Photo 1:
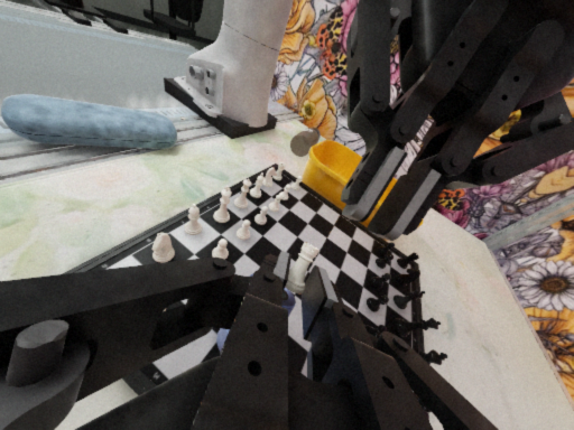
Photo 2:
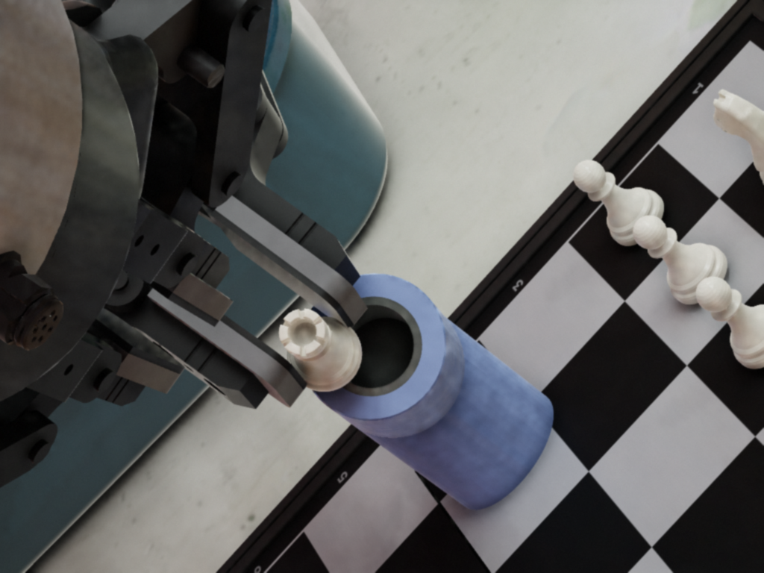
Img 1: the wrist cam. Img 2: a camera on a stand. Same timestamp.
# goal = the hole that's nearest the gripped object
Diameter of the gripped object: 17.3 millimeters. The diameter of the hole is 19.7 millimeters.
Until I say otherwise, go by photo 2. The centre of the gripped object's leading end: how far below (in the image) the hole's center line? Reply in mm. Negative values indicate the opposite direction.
3.3
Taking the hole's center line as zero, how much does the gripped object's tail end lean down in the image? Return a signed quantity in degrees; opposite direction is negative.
-1
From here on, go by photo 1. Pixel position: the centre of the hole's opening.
[273, 288]
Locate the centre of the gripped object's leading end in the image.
[290, 286]
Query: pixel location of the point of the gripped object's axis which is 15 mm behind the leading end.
[301, 265]
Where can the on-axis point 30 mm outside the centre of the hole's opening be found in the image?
[295, 248]
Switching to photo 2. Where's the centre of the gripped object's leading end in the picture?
[325, 355]
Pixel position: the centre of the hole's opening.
[372, 346]
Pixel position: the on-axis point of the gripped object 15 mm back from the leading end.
[313, 343]
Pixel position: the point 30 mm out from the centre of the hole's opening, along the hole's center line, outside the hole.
[348, 324]
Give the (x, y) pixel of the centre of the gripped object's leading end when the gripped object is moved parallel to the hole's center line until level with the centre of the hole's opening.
[332, 361]
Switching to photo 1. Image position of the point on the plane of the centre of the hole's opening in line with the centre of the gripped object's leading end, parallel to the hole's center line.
[283, 298]
